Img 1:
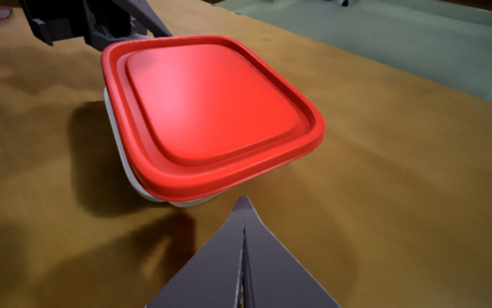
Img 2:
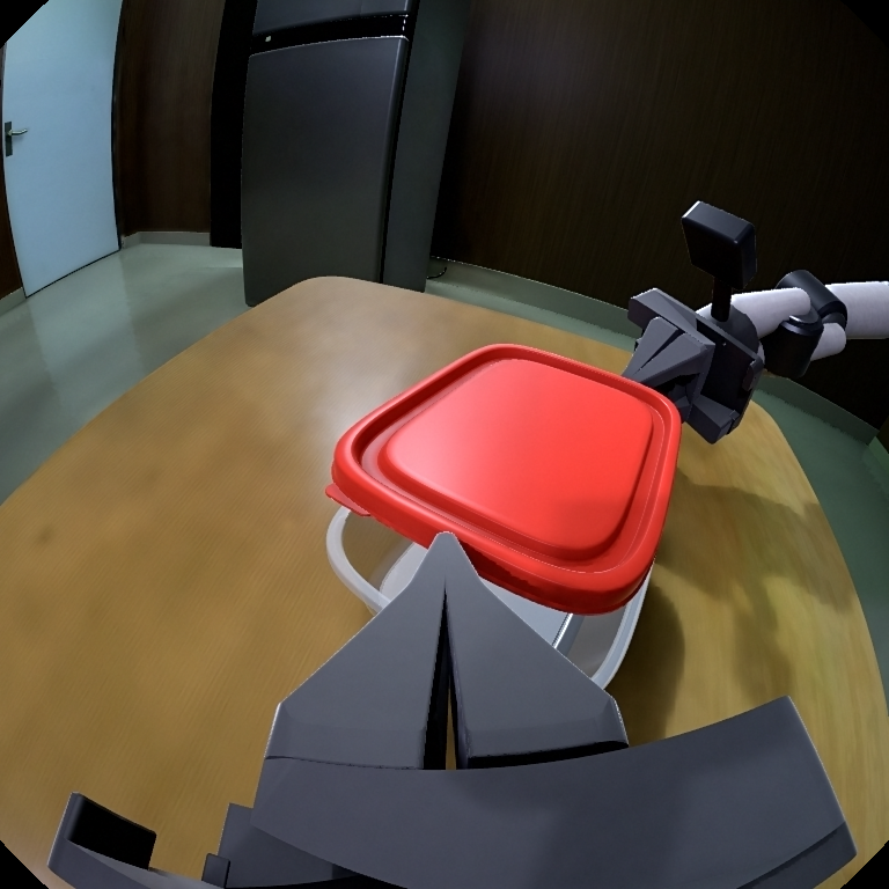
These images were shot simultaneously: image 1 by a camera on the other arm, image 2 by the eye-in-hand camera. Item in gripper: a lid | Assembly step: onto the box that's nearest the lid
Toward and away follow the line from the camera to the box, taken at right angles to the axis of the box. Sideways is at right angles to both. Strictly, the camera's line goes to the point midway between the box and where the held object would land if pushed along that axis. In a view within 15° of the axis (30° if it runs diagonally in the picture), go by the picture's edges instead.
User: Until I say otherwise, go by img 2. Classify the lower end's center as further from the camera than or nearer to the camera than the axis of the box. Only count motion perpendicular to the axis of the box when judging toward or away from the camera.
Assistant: Further
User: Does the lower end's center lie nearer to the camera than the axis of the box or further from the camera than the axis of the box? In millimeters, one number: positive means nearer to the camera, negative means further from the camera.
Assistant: -19
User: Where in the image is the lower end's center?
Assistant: (537, 438)
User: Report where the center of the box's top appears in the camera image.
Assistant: (531, 501)
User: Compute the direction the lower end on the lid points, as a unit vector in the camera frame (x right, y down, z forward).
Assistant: [-0.06, 0.81, 0.58]
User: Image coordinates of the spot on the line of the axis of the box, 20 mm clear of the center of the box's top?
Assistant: (547, 466)
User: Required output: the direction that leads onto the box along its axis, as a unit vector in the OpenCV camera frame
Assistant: [-0.16, 0.75, 0.65]
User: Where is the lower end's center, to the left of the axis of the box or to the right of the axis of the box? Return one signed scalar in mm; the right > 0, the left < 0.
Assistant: -8
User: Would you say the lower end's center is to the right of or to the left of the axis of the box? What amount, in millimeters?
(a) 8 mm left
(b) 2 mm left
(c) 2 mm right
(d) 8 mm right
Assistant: a
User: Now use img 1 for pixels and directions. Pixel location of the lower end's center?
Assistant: (206, 92)
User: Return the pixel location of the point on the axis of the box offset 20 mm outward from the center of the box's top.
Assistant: (183, 80)
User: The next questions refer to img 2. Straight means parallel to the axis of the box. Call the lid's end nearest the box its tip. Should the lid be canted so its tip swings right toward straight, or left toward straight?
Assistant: Left
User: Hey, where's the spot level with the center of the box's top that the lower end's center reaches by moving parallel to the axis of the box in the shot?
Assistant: (526, 467)
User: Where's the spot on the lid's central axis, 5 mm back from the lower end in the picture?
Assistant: (539, 428)
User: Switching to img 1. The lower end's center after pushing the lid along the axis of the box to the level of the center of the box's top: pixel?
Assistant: (209, 110)
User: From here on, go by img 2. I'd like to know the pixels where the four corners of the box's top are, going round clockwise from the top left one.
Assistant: (291, 542), (489, 376), (674, 468), (598, 735)
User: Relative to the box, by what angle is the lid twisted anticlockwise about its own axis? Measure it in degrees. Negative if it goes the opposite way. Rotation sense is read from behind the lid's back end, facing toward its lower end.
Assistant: -1
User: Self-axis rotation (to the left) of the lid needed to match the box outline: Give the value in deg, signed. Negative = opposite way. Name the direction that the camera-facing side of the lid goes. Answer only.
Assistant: -1
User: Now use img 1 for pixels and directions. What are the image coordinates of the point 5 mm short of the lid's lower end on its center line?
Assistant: (206, 85)
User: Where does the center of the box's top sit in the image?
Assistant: (189, 102)
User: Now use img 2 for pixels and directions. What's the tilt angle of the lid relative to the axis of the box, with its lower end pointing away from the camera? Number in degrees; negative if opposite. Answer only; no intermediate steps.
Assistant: -3
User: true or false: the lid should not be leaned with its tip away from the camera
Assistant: false
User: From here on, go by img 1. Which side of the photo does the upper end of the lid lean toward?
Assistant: The right.
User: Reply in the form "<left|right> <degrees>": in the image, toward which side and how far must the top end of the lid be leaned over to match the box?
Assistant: left 8
